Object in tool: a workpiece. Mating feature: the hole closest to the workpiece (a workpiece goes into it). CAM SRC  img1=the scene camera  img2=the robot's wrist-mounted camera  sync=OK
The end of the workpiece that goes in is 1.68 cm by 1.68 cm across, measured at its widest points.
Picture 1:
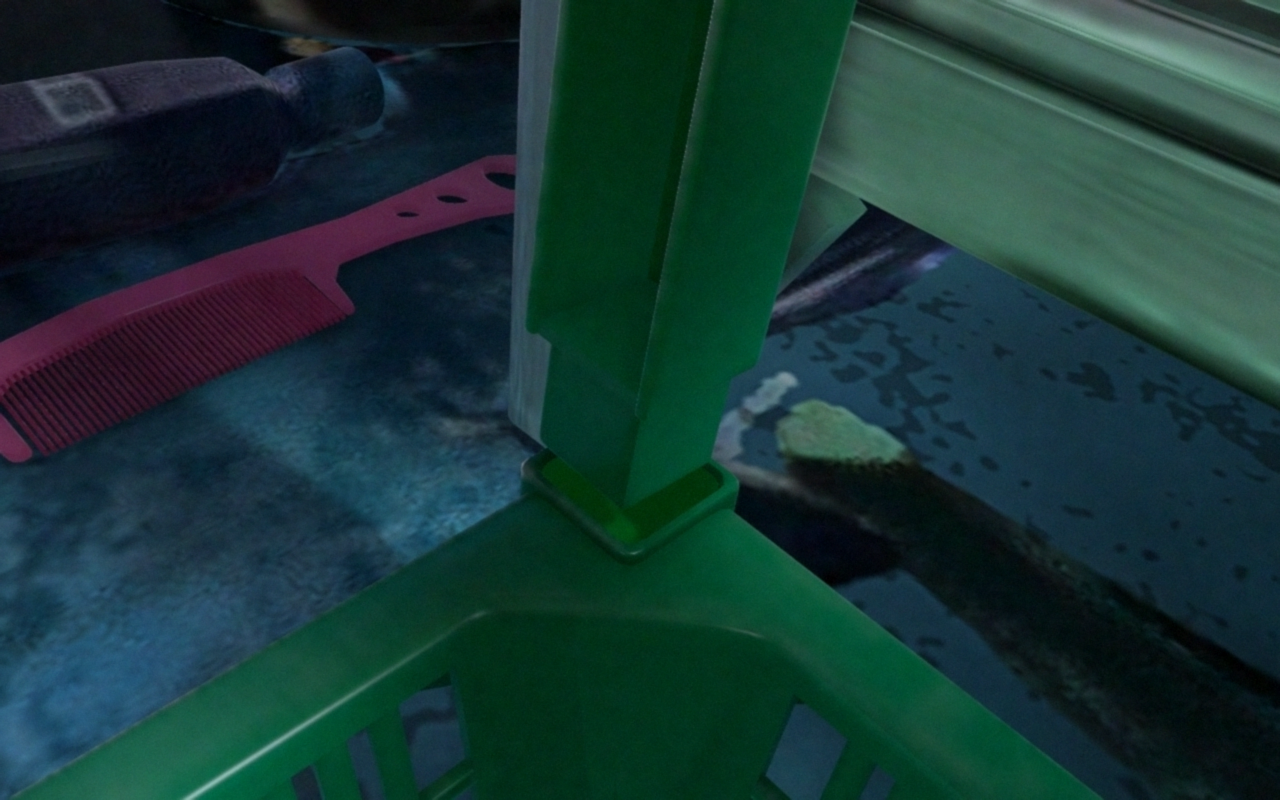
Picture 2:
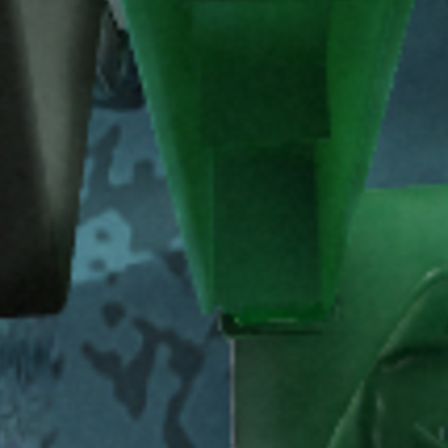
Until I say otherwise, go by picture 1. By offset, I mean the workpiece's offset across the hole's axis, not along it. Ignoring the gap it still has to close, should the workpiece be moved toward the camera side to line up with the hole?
Yes

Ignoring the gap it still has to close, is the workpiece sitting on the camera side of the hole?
No

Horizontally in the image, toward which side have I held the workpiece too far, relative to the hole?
The left.

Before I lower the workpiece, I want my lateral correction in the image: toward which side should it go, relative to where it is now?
The right.

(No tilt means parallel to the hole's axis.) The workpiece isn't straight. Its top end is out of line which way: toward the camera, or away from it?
away

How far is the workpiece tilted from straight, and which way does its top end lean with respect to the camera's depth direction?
2 degrees, top end away from the camera

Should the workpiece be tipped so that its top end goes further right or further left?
left

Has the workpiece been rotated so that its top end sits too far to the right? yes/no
yes
